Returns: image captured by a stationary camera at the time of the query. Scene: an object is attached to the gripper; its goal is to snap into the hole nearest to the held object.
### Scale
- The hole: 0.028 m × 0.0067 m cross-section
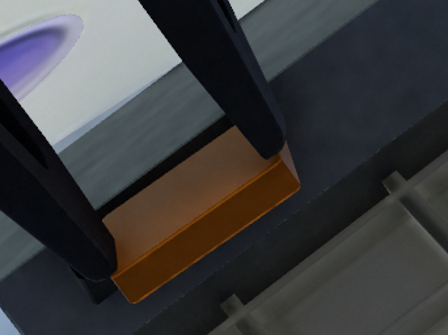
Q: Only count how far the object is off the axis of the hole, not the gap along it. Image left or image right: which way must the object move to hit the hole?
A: Image left
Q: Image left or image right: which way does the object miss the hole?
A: Image right
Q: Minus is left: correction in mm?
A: -2.6 mm
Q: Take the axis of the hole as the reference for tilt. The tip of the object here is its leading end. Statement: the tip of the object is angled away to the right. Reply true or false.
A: true
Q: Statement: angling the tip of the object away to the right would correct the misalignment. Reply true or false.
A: false
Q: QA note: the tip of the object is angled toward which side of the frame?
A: Right
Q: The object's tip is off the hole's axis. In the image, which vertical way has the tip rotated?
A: Up
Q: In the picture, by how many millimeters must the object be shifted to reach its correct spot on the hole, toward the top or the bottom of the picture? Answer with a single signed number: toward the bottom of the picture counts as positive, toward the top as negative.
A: +7.2 mm
